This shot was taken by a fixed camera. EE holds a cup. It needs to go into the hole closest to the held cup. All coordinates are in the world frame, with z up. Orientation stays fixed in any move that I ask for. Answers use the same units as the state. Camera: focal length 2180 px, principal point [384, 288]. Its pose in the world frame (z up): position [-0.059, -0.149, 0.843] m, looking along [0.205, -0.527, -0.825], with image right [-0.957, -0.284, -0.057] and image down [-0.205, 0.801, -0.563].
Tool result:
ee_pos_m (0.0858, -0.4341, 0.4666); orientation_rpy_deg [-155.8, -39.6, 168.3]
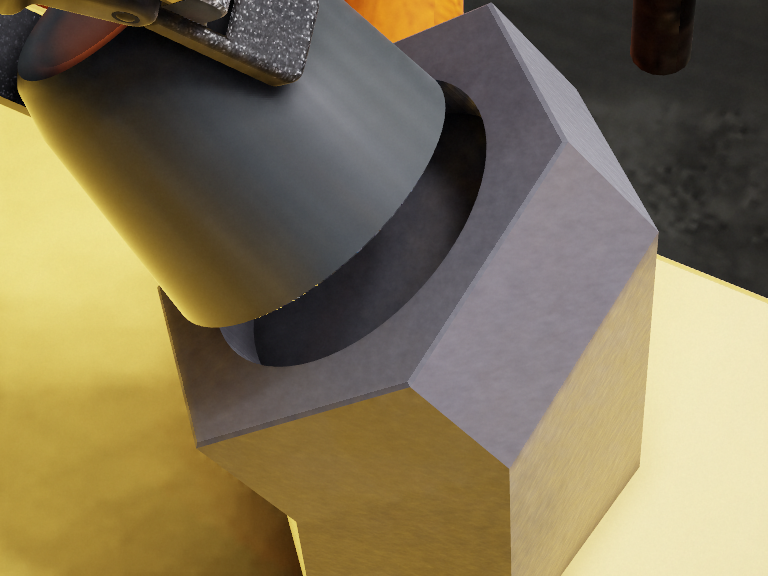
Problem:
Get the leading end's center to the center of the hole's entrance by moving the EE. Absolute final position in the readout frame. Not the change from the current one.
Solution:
(0.0774, -0.4339, 0.4618)
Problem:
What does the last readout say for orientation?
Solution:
[-155.8, -39.6, 168.3]
